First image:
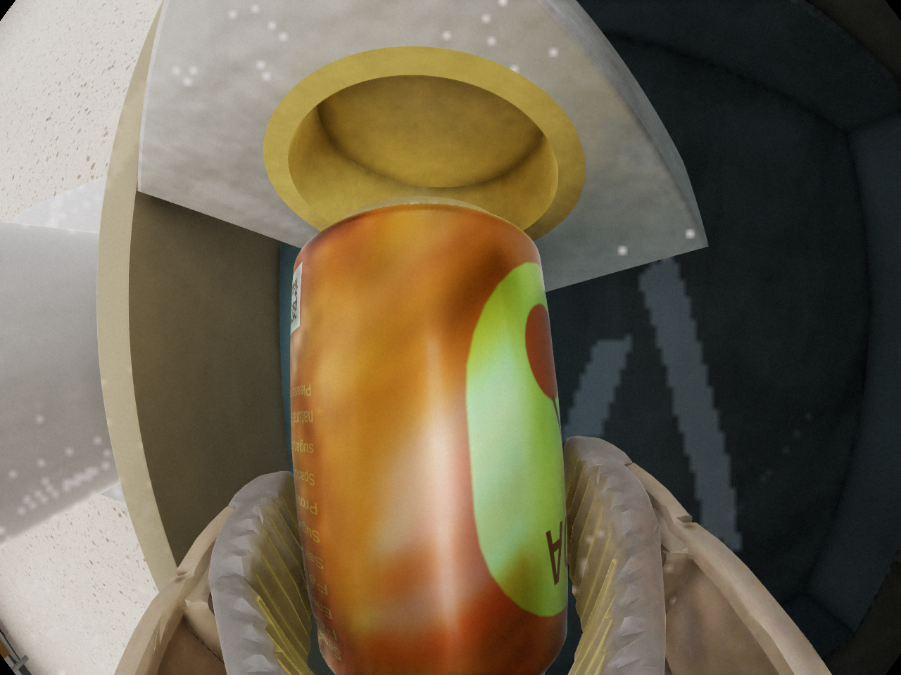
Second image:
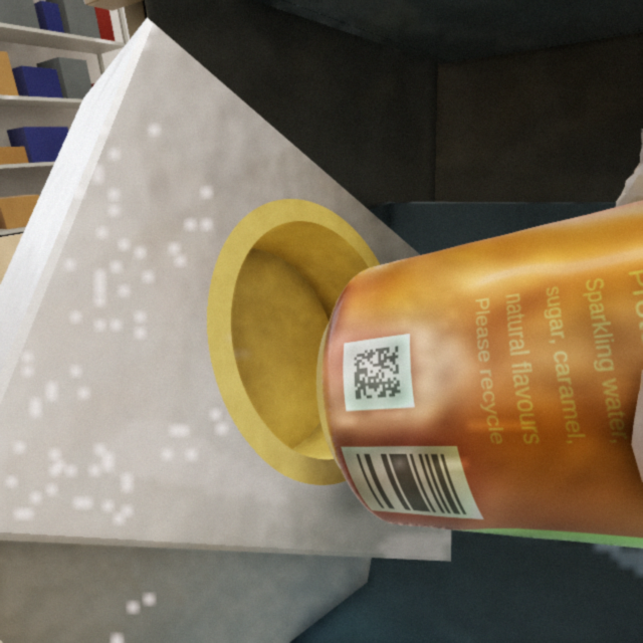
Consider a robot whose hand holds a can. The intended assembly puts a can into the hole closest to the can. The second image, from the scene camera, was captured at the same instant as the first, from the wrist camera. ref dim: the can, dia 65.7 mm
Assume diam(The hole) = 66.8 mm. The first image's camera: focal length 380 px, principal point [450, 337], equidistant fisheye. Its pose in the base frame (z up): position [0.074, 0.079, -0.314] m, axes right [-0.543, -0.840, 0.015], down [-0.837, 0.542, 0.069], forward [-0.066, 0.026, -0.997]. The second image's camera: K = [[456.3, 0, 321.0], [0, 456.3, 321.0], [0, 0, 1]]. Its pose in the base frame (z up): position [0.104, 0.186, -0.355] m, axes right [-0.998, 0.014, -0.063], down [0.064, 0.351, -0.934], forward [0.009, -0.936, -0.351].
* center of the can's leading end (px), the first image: [416, 243]
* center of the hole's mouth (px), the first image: [420, 185]
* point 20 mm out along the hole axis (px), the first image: [411, 255]
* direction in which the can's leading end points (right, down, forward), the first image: [-0.07, -0.97, 0.21]
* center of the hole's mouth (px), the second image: [328, 336]
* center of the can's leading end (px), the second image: [365, 391]
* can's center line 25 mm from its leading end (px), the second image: [454, 384]
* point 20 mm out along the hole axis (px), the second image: [386, 323]
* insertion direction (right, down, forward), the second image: [-0.73, 0.18, 0.66]
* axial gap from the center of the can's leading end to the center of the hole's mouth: 7 mm
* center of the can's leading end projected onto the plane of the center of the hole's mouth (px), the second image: [346, 393]
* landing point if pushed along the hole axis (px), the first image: [418, 223]
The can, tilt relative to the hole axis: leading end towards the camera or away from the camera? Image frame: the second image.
towards
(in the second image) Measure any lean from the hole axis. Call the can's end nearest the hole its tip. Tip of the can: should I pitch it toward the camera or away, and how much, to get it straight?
Away, 8.5°
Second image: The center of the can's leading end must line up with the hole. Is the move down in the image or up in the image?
up
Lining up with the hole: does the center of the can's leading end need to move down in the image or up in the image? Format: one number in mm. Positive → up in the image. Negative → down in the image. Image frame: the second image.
17
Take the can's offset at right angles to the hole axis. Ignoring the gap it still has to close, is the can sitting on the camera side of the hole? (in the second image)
No
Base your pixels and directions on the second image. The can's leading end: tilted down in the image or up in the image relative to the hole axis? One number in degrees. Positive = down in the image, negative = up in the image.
-1.4
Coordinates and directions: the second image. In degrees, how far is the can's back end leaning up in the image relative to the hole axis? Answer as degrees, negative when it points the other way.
-1.4
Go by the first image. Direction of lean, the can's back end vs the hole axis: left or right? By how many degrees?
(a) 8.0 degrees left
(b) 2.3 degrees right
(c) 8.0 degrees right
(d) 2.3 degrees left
c
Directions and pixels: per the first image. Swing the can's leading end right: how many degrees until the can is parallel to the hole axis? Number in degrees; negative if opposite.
8.0
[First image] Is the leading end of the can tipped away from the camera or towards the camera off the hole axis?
towards
